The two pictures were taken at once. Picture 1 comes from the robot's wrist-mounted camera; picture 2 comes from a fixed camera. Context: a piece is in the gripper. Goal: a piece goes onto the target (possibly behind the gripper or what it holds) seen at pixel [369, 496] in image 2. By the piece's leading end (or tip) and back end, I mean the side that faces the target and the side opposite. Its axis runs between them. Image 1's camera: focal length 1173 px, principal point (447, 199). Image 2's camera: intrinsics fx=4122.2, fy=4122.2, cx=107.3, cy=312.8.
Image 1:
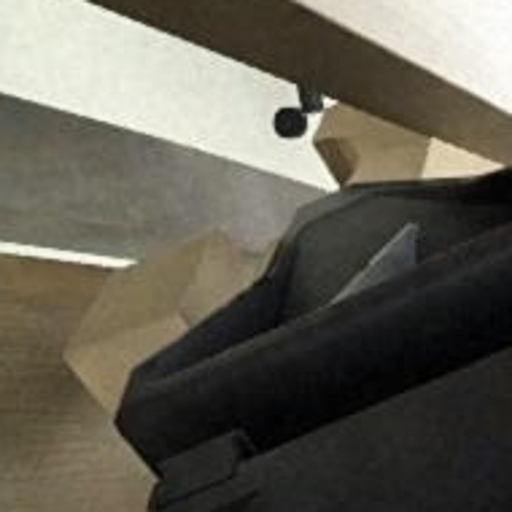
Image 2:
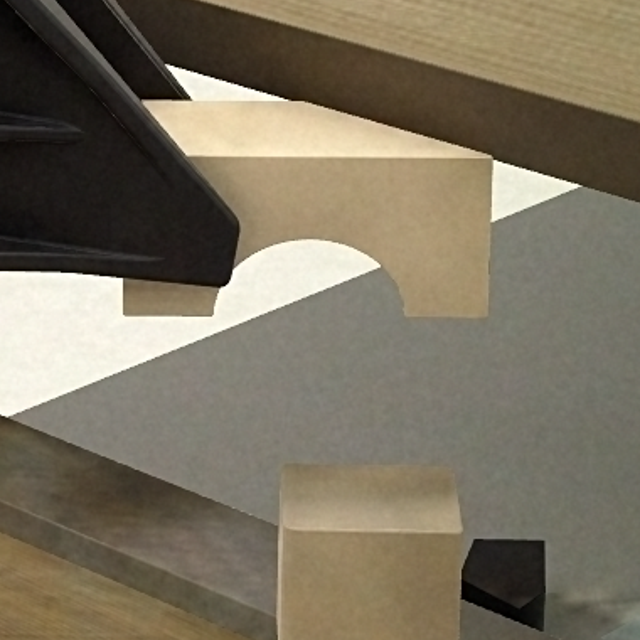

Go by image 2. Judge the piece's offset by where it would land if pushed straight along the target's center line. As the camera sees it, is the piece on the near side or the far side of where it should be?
the far side
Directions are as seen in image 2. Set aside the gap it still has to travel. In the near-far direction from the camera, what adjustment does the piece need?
Move it nearer the camera.
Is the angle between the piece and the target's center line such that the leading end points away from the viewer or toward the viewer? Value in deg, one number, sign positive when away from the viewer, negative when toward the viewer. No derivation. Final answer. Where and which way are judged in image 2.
0.3
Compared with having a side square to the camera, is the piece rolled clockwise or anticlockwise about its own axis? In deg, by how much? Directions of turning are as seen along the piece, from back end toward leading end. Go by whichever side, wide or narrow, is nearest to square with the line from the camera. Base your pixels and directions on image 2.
Anticlockwise, 1.6°
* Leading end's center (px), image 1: (329, 251)
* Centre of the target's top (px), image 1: (237, 317)
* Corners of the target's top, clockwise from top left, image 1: (220, 223), (289, 320), (255, 417), (176, 314)
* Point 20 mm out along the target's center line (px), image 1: (319, 288)
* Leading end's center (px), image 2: (303, 286)
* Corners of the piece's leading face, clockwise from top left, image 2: (125, 255), (477, 257), (487, 318), (122, 316)
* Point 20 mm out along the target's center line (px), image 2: (373, 388)
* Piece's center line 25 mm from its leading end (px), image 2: (305, 149)
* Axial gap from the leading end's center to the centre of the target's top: 3.3 cm
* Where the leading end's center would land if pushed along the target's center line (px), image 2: (298, 463)
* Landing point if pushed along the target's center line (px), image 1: (183, 305)
